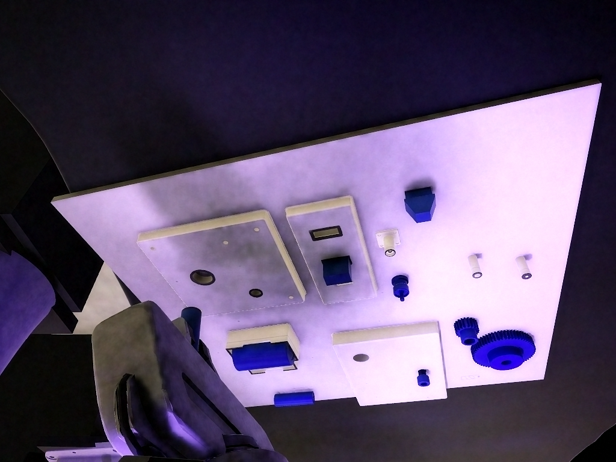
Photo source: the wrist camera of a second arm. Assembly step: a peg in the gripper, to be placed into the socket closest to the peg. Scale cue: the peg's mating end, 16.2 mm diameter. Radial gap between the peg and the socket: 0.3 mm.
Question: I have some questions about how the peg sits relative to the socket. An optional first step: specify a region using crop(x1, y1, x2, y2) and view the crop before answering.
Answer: crop(160, 250, 260, 350)
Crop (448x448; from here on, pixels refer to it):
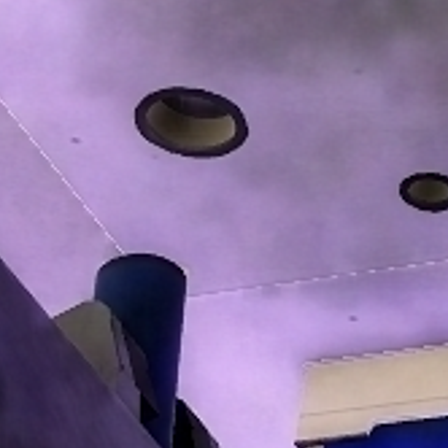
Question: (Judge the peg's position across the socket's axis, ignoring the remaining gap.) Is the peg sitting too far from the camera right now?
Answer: Yes
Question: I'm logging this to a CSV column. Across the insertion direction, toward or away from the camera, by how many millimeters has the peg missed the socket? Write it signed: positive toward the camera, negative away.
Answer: -2.1
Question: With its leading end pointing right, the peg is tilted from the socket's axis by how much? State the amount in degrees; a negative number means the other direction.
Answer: -6
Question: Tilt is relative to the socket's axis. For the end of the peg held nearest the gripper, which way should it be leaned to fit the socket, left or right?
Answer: left
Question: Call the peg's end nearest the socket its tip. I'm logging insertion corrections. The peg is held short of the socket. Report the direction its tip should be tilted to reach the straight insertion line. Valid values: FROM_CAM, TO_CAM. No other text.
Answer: TO_CAM
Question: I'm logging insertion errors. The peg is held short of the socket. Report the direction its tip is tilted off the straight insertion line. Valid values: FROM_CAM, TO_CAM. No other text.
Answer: FROM_CAM
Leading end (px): [141, 278]
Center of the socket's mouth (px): [191, 123]
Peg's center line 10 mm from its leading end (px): [136, 324]
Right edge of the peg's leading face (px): [186, 283]
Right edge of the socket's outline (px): [235, 133]
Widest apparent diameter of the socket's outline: 90 px
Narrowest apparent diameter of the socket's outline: 53 px
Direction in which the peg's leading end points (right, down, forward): [-0.09, -0.68, 0.73]
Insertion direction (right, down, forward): [0.03, -0.72, 0.70]
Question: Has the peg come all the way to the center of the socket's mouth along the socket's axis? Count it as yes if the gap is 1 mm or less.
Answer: No
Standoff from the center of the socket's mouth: 34.9 mm
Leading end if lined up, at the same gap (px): [154, 275]
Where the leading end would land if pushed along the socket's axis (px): [178, 127]
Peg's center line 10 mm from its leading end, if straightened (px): [130, 325]
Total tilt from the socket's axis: 7°
